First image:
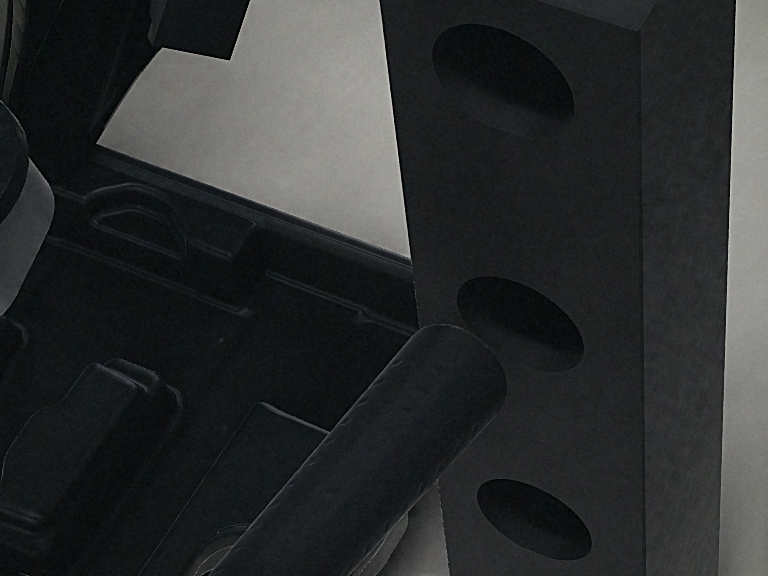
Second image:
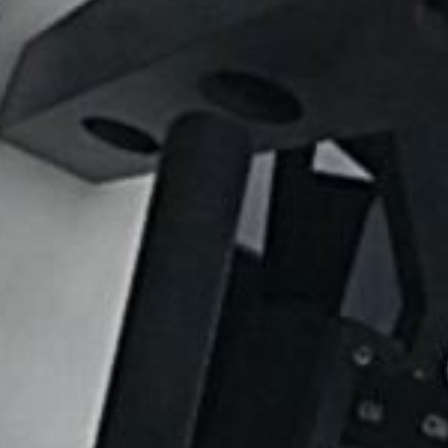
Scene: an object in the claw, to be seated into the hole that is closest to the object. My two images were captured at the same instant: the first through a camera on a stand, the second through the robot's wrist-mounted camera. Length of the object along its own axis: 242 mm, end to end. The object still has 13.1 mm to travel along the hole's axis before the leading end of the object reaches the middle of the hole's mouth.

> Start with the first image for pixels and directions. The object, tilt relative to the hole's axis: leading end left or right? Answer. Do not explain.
right
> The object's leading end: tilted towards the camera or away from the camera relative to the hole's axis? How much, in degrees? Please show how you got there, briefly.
If it were straight, the object would be seen about 60° from end-on
It's seen about 48° from end-on
Its tail end leans 60 - 48 = 12° towards the camera, so its leading end points away from the camera
Answer: away, 12°
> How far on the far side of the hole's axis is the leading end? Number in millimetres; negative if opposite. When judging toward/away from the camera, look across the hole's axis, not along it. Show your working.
The first image: leading end at [461, 367], hole at [520, 325]
The second image: leading end at [211, 134], hole at [250, 98]
Let g be the gap along the axis, d the offset away from the first image's camera, and s the offset to the right in the first image
s ≈ -5.6 mm
In the first image it looks 13.0 mm out along the axis: 0.85 g + 0.52 d = 13.0
In the second image it looks -6.3 mm across the axis (right is positive): -0.78 d + 0.63 s = -6.3
Solving: g = 13.1 mm, d = 3.6 mm
Answer: 3.6
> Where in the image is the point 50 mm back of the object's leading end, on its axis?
[326, 519]
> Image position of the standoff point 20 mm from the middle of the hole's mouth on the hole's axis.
[475, 401]
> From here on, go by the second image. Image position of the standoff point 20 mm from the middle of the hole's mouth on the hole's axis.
[227, 170]
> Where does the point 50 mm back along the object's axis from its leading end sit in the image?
[168, 323]
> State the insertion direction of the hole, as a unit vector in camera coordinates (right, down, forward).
[0.29, -0.92, 0.24]
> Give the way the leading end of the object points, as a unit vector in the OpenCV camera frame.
[0.18, -0.86, 0.47]
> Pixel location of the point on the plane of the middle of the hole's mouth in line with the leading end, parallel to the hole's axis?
[227, 87]
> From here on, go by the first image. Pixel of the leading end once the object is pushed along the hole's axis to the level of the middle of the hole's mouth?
[490, 318]
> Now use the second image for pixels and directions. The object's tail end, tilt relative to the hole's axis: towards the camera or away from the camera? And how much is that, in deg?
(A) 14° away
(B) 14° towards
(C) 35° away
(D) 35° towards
B
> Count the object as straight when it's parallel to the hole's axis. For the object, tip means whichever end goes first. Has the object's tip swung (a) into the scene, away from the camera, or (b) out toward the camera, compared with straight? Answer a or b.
a
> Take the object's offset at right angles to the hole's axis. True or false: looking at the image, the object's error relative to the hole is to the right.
False
